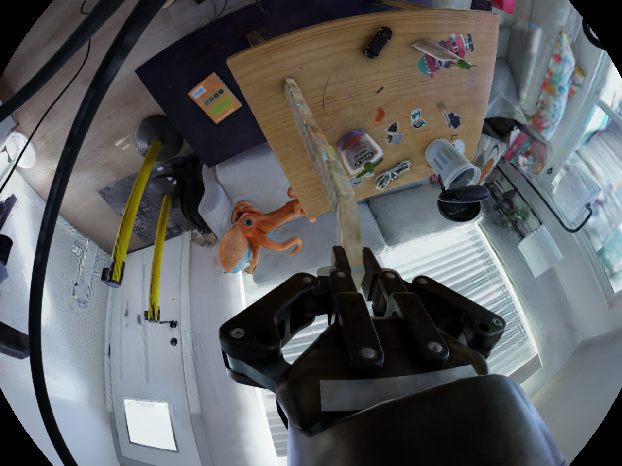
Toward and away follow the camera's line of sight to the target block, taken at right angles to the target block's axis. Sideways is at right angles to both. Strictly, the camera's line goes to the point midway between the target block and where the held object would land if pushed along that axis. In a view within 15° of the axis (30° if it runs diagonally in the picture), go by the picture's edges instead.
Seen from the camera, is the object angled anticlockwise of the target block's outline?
Yes

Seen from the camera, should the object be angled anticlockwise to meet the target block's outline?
No

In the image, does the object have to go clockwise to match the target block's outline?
Yes.

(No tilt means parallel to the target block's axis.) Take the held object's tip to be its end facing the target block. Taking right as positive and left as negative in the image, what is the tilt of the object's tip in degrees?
11°

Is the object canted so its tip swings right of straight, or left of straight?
Right

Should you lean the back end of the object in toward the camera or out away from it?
away

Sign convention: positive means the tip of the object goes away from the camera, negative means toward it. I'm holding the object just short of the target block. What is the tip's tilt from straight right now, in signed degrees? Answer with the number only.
15

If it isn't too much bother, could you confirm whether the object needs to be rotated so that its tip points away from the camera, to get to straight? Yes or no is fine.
No
